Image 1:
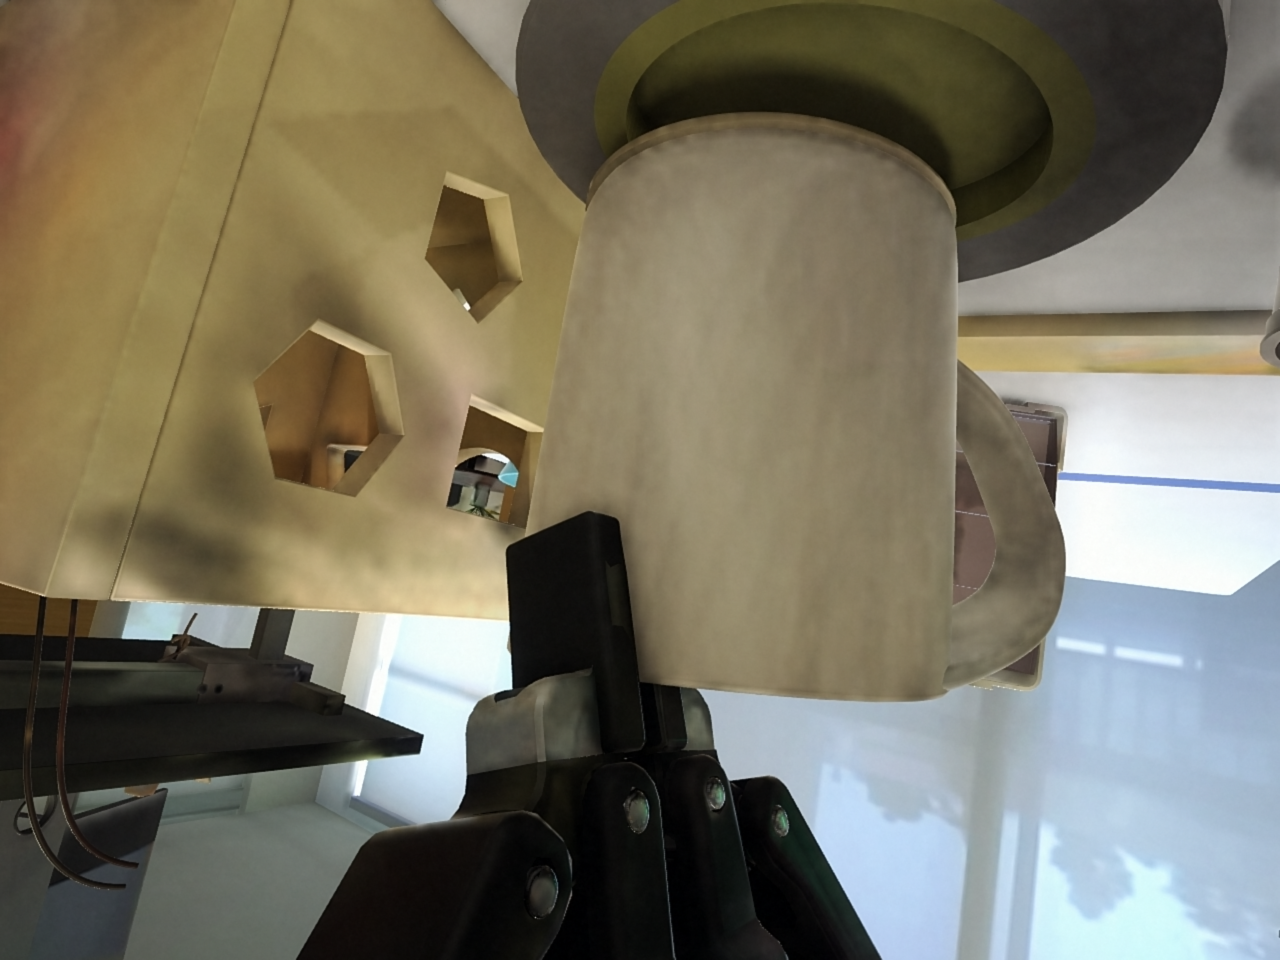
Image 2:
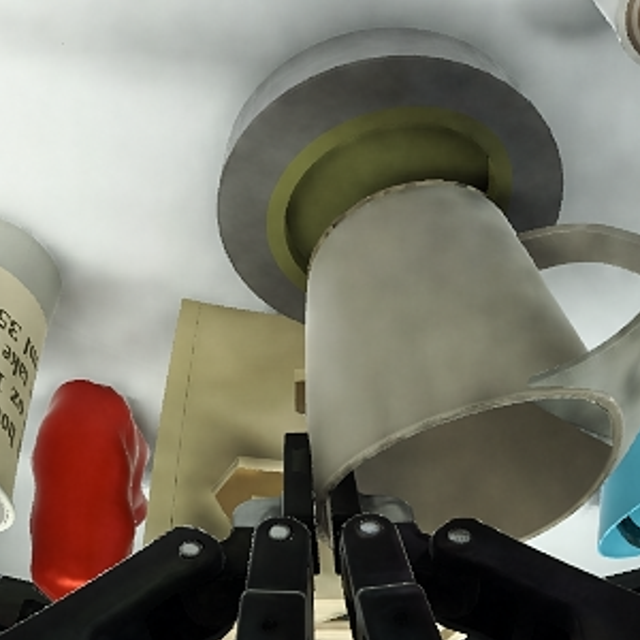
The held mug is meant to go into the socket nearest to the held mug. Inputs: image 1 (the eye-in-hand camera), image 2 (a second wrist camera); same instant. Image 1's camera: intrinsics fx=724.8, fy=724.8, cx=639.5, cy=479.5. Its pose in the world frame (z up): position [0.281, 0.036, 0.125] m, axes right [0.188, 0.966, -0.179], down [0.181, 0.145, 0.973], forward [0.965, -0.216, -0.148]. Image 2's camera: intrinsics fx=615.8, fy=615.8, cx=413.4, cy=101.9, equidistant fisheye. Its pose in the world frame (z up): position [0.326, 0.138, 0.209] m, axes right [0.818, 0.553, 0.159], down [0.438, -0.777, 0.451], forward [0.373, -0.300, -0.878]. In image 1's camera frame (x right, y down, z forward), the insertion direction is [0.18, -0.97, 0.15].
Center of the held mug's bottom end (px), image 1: (763,226)
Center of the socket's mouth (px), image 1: (825,157)
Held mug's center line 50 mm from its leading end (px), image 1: (742,430)
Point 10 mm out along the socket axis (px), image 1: (818,200)
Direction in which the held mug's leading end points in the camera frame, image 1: [0.13, -0.97, 0.19]
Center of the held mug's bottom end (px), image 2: (412,270)
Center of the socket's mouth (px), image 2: (395,220)
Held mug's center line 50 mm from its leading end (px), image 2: (438,364)
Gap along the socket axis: 9.0 mm
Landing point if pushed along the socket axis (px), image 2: (408,255)
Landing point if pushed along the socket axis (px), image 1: (769,191)

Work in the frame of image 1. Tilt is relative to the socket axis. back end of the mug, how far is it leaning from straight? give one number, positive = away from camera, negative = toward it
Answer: -2°

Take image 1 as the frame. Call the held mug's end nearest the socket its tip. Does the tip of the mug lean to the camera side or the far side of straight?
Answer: It leans to the far side, by 2°.

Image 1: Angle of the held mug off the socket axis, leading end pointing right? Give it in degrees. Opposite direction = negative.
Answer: -3

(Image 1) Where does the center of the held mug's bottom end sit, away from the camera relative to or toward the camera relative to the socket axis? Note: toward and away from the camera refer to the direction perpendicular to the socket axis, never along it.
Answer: Away

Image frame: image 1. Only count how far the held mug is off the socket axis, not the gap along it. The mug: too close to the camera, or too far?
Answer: Too far
